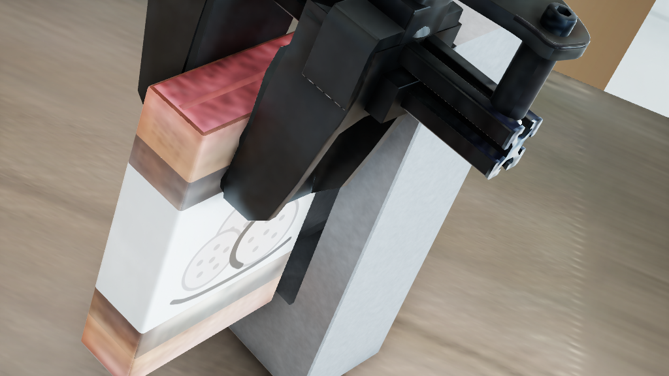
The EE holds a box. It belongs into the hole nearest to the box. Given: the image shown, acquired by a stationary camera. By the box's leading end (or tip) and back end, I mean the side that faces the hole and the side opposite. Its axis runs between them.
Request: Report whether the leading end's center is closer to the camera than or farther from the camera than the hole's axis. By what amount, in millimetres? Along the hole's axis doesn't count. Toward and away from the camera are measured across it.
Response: Farther, 0.3 mm
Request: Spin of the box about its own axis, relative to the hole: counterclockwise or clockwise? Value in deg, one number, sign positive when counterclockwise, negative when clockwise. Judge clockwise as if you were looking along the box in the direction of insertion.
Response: 0.2
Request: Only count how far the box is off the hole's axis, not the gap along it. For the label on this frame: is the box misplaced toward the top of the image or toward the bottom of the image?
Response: Top
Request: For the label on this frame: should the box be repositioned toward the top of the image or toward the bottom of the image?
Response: Bottom
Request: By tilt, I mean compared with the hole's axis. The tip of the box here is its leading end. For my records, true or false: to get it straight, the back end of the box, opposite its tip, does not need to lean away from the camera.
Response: False
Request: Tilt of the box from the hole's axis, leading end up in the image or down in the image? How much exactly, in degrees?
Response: Up, 1.4 deg
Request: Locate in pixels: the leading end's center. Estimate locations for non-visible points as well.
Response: (292, 173)
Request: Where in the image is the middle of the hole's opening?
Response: (310, 177)
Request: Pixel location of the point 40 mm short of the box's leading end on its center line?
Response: (159, 239)
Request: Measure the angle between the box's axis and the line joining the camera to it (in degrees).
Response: 48.7 deg
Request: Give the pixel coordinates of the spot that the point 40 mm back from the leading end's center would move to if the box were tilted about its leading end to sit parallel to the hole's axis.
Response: (150, 238)
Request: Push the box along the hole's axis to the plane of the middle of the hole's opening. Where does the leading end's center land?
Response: (304, 167)
